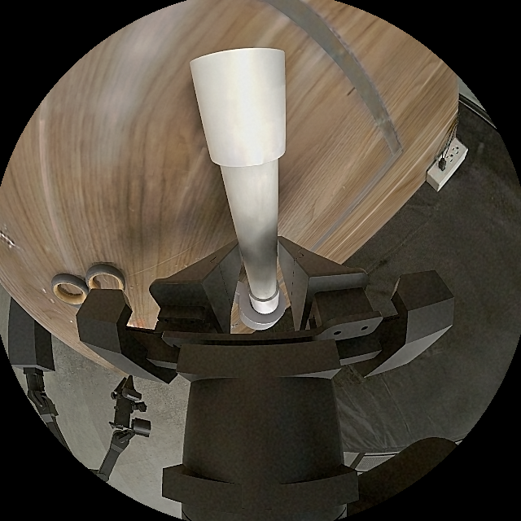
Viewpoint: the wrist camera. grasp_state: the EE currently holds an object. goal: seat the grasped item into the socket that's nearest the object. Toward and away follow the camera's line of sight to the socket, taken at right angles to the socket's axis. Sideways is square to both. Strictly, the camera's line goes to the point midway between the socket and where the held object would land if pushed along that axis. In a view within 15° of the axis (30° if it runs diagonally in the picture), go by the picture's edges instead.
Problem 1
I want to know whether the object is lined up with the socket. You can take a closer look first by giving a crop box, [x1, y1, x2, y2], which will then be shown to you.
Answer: [220, 240, 330, 350]
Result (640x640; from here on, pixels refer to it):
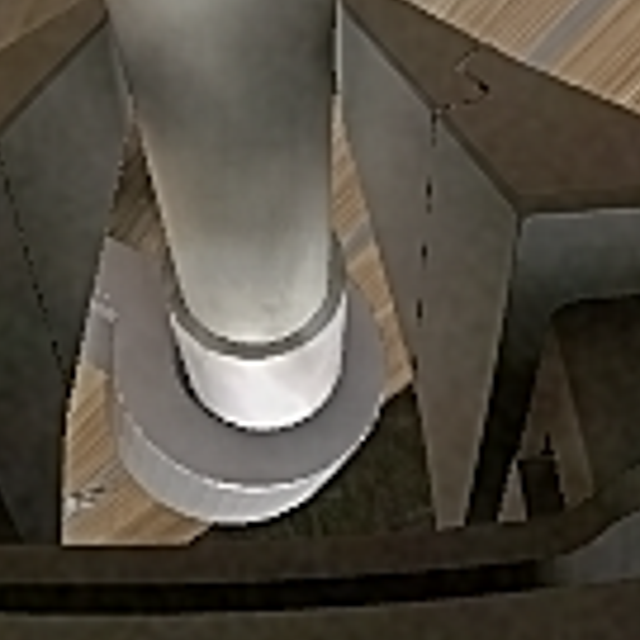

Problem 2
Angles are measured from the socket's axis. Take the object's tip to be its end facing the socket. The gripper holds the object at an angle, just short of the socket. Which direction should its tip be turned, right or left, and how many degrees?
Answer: Left, 11 degrees

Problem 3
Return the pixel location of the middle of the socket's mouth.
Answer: (251, 353)

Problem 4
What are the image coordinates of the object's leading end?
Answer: (263, 355)

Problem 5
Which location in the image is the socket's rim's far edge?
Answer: (282, 288)

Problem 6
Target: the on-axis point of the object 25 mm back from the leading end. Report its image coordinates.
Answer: (258, 312)

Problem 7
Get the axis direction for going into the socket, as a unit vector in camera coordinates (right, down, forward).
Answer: [-0.14, 0.53, 0.84]

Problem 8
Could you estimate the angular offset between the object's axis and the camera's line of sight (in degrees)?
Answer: 20

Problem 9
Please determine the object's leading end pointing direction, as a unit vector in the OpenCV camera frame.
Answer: [0.06, 0.54, 0.84]

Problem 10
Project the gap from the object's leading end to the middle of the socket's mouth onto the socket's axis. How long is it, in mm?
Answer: Can't tell exactly from this far: probably 0 to 19 mm. A closer look would help.

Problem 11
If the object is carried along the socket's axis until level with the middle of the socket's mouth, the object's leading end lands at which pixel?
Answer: (261, 360)

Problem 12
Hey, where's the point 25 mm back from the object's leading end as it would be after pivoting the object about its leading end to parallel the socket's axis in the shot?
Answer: (284, 313)
